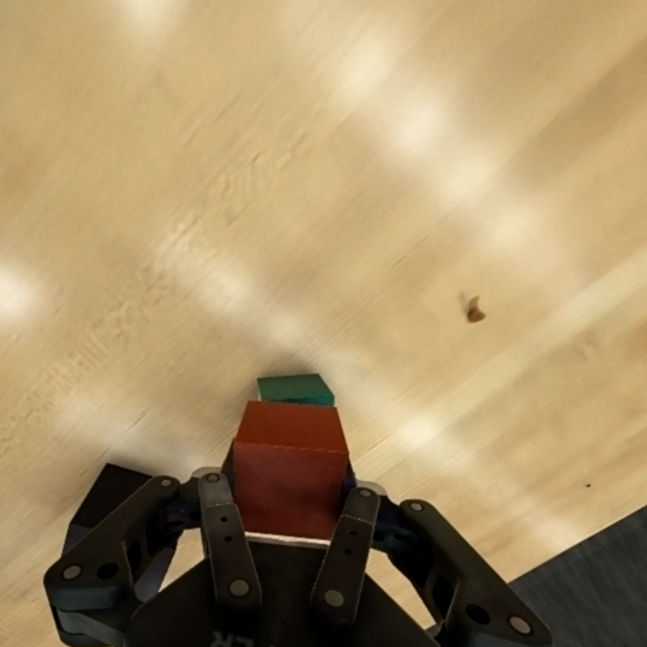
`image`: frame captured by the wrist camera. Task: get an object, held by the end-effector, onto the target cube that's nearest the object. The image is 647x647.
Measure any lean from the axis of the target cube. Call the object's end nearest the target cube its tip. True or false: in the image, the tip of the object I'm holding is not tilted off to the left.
True

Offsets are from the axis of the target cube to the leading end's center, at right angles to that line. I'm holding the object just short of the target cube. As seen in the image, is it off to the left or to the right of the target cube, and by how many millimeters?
To the left, 7.8 mm

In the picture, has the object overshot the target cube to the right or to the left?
It has overshot to the left.

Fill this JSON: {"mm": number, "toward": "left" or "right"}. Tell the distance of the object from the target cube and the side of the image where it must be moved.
{"mm": 7.8, "toward": "right"}

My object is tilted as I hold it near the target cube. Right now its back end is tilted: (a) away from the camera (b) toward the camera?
b

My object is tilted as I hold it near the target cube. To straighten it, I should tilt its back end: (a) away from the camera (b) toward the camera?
a

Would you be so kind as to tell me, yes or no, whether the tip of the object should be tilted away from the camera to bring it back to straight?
No

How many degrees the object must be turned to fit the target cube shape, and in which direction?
6° counterclockwise

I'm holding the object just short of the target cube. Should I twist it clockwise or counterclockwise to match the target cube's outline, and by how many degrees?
Counterclockwise, 6 degrees.

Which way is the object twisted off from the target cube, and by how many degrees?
Clockwise, 6°
